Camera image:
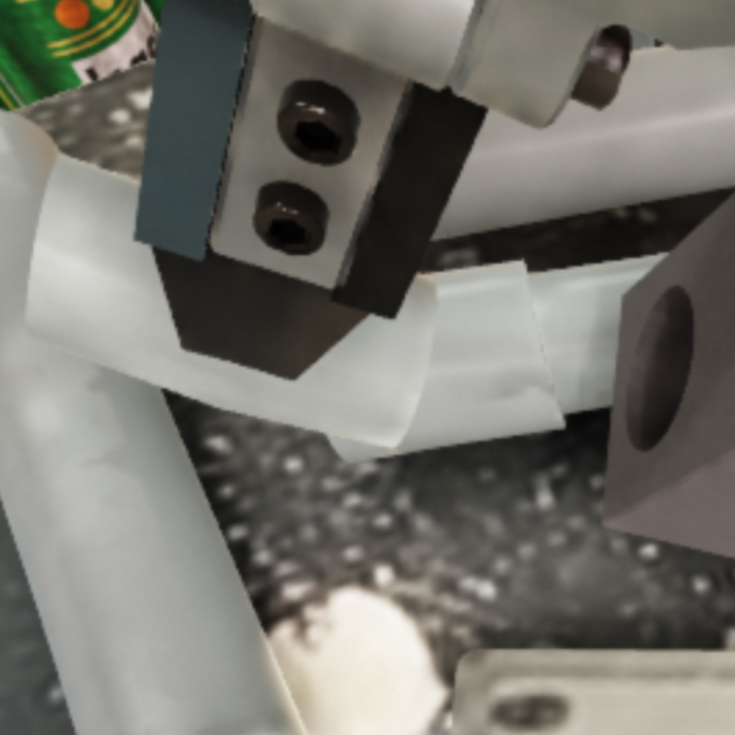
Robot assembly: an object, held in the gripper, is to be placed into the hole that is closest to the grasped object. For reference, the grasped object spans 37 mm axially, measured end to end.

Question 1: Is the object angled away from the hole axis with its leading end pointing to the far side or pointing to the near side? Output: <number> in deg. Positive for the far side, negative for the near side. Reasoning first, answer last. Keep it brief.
If it were straight, the object would be seen about 78° from end-on
It's seen about 77° from end-on
Its back end leans 78 - 77 = 1° to the near side, so its leading end points to the far side
Final answer: +1

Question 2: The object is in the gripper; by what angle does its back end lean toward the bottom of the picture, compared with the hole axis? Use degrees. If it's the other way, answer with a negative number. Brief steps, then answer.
Leading end at (410, 363)
30 mm back along its center line: (124, 271)
If it were straight, that would be at (122, 276)
The difference has a component of 5.4 px toward the top of the picture
At about 9.6 px/mm, that's 5.4 / 9.6 = 0.6 mm
Its back end leans asin(0.6 / 30) = 1° that way, so its leading end points toward the bottom of the picture
Final answer: -1
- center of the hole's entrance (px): (658, 368)
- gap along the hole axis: 31.0 mm
